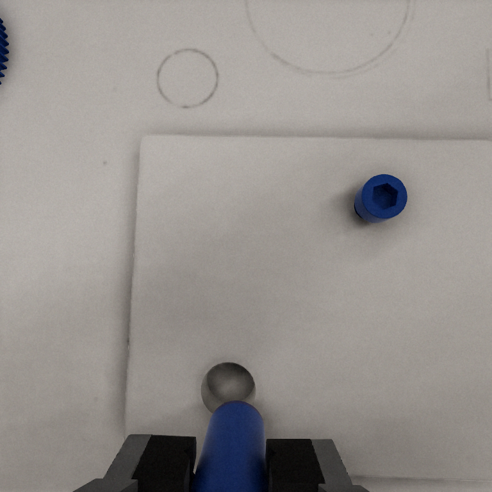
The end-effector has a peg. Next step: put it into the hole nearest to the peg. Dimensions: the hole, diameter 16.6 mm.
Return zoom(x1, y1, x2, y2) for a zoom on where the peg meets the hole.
zoom(120, 302, 310, 492)
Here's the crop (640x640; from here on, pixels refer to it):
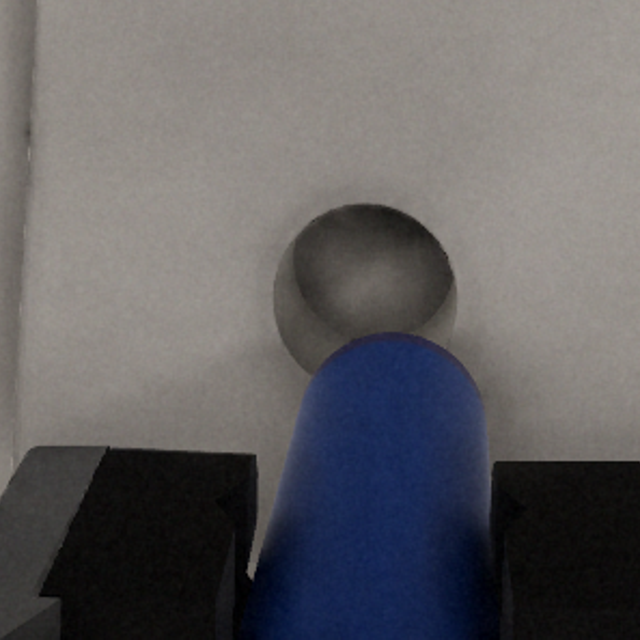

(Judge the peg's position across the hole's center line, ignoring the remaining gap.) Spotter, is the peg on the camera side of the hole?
No

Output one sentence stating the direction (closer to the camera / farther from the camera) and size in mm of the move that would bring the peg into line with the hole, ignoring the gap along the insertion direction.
Move it 7.5 mm closer to the camera.

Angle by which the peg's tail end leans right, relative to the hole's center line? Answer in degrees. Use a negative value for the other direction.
1

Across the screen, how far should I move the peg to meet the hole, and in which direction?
4.3 mm to the left

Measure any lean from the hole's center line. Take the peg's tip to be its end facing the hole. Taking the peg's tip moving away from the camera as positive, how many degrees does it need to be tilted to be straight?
4°

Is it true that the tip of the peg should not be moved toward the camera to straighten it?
Yes
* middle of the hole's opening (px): [364, 298]
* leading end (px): [392, 425]
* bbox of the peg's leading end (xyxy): [298, 330, 487, 521]
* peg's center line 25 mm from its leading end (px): [374, 610]
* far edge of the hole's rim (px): [349, 392]
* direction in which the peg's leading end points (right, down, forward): [0.02, 0.03, 1.00]
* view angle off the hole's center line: 17°

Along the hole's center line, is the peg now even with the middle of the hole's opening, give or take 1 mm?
no
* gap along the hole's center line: 0.0080 m
